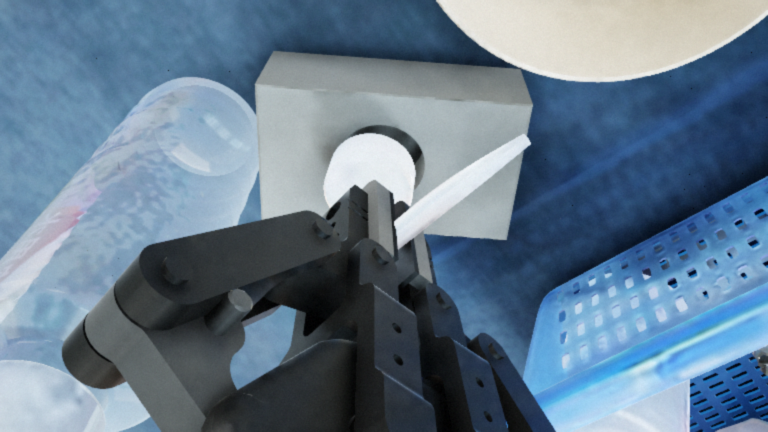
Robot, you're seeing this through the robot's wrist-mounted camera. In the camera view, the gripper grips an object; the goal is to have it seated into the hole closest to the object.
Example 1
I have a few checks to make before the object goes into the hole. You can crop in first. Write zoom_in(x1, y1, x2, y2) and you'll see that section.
zoom_in(280, 30, 480, 230)
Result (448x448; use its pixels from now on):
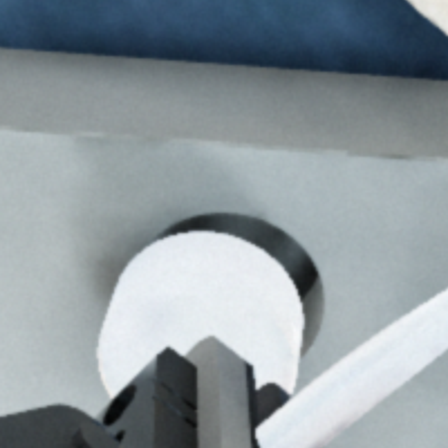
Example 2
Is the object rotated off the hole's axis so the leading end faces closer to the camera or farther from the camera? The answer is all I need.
Closer
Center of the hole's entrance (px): (225, 303)
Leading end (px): (209, 310)
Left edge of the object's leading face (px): (116, 296)
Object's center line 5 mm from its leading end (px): (205, 327)
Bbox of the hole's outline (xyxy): [126, 212, 324, 387]
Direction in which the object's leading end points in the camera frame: [0.11, -0.60, 0.79]
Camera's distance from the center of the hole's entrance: 24.3 cm
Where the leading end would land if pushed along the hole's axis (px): (209, 303)
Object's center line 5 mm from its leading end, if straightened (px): (207, 325)
